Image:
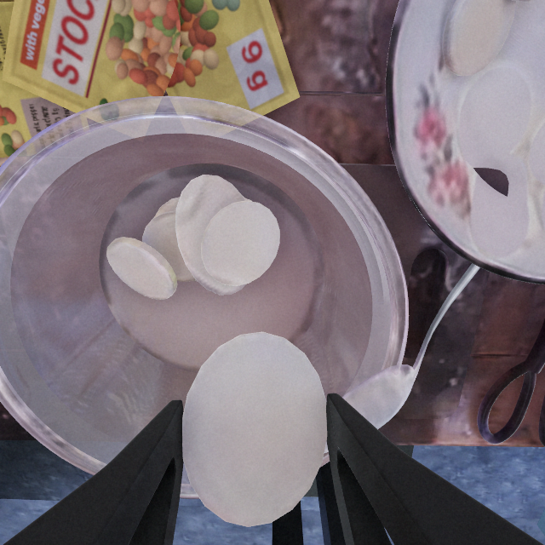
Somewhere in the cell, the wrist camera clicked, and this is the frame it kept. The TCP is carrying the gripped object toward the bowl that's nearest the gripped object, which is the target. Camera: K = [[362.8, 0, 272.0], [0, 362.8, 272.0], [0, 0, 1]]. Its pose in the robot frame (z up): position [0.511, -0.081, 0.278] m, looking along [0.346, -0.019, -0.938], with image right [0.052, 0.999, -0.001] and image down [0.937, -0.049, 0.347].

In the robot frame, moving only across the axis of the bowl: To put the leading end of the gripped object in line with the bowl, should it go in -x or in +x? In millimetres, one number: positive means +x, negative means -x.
-5
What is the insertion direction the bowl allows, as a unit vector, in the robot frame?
[0.00, 0.00, -1.00]
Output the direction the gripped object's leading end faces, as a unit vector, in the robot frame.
[0.42, -0.14, -0.89]
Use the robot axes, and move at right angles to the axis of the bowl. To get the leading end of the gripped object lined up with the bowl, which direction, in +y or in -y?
-y
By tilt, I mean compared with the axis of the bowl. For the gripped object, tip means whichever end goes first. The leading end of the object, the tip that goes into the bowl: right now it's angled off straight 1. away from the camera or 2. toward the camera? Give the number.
1
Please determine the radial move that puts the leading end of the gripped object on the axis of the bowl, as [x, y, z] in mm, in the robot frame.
[-4.8, -29.3, 0.0]
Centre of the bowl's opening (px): (187, 340)
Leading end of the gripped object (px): (255, 422)
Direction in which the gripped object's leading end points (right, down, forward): [-0.12, 0.09, 0.99]
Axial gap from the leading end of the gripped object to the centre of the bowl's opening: 42 mm
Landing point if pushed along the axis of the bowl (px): (260, 347)
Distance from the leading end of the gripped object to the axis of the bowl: 30 mm
